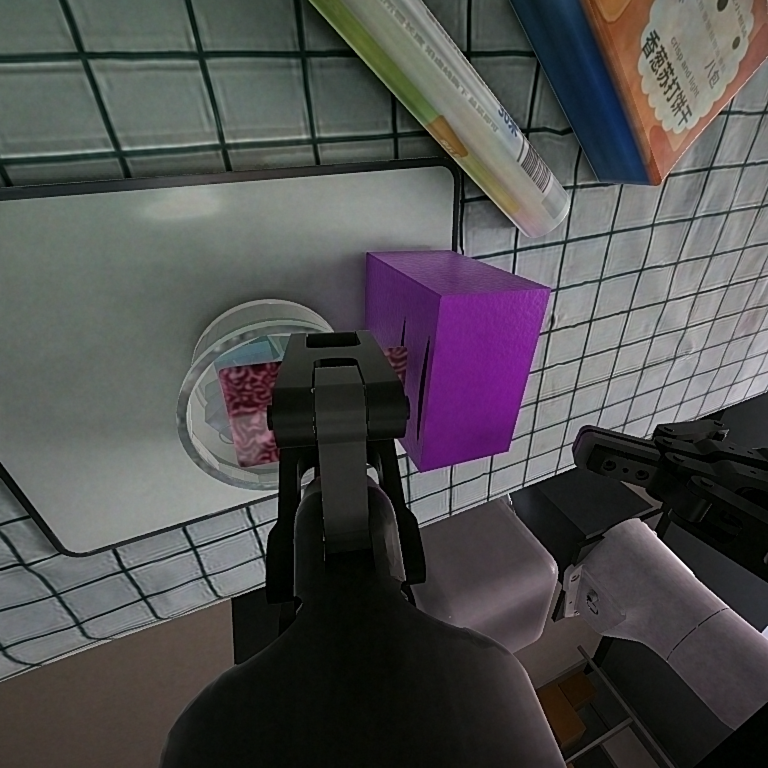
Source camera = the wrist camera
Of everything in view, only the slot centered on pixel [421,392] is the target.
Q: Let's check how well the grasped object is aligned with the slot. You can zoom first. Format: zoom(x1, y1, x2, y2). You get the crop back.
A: zoom(210, 210, 520, 520)
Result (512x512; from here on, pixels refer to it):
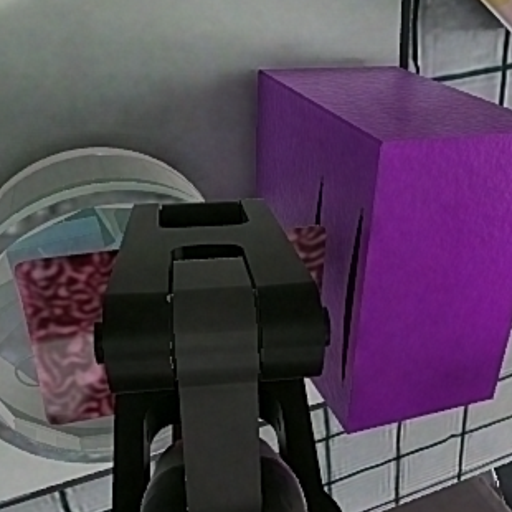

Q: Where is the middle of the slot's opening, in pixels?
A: (349, 302)

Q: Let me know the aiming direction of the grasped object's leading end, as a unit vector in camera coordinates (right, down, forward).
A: [0.95, -0.13, 0.27]

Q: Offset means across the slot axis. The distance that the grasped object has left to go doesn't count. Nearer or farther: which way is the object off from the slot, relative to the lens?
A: Farther

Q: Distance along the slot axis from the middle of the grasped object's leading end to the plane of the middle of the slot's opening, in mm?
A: 5 mm

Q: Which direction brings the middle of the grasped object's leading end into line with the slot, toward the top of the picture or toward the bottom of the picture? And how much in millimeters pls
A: 1 mm down

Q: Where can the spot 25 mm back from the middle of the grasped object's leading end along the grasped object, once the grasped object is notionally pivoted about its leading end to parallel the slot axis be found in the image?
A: (246, 316)

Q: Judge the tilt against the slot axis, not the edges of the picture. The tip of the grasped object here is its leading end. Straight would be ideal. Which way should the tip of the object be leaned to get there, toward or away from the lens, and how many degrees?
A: Away from the lens, 4.1°

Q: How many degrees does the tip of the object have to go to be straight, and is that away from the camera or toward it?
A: 4.1°, away from the camera

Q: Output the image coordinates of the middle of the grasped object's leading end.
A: (321, 304)

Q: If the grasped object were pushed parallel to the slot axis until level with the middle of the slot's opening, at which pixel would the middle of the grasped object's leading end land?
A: (335, 302)
